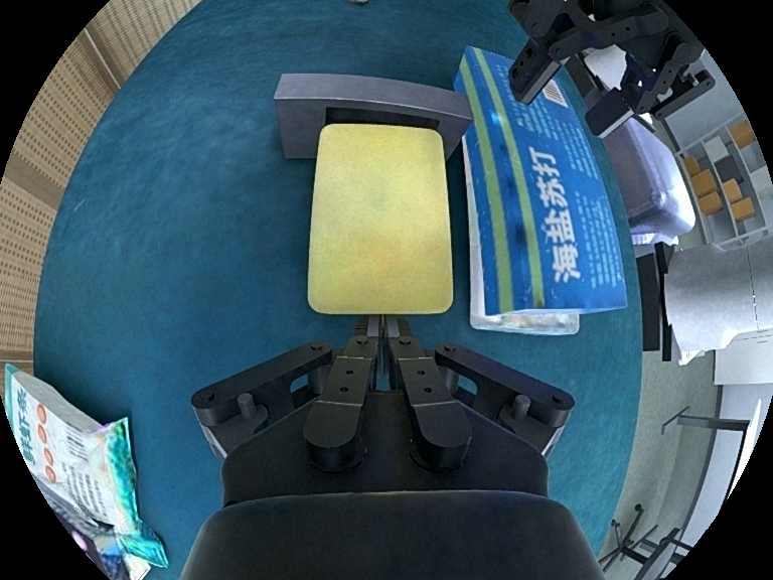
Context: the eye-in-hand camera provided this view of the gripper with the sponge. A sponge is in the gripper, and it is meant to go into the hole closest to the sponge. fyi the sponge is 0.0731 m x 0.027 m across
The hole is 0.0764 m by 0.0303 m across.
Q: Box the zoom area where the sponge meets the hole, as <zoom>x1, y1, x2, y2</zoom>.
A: <zoom>200, 60, 550, 410</zoom>
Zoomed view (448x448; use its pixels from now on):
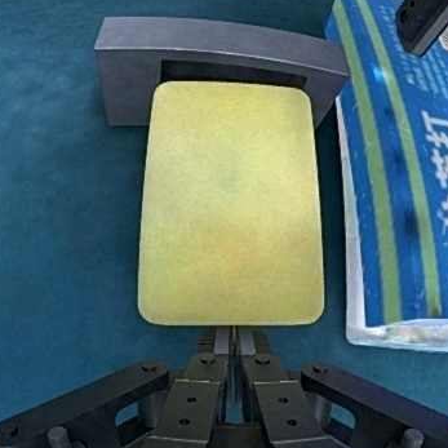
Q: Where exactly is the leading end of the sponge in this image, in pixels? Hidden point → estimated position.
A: (231, 97)
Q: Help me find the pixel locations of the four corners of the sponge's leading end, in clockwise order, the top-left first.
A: (162, 79), (302, 87), (290, 116), (166, 111)
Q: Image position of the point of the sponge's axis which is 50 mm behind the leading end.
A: (230, 186)
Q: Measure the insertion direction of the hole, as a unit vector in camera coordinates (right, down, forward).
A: [-0.01, -0.98, 0.17]
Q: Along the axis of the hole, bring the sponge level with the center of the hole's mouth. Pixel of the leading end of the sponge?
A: (231, 80)
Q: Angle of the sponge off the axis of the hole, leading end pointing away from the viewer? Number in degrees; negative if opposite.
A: -4.1
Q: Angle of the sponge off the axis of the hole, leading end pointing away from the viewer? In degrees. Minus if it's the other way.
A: -4.1
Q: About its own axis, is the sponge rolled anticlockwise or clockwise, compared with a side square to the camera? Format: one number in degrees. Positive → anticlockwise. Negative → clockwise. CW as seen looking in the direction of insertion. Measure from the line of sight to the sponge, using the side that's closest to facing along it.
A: -4.7
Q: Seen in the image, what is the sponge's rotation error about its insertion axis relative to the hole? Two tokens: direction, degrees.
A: anticlockwise 4.8
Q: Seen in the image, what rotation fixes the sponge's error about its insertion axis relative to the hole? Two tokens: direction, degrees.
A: clockwise 4.8
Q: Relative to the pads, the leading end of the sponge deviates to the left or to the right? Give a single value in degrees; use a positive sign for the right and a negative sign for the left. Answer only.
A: -0.9
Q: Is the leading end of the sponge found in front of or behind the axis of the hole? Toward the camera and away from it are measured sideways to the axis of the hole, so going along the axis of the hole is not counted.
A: In front
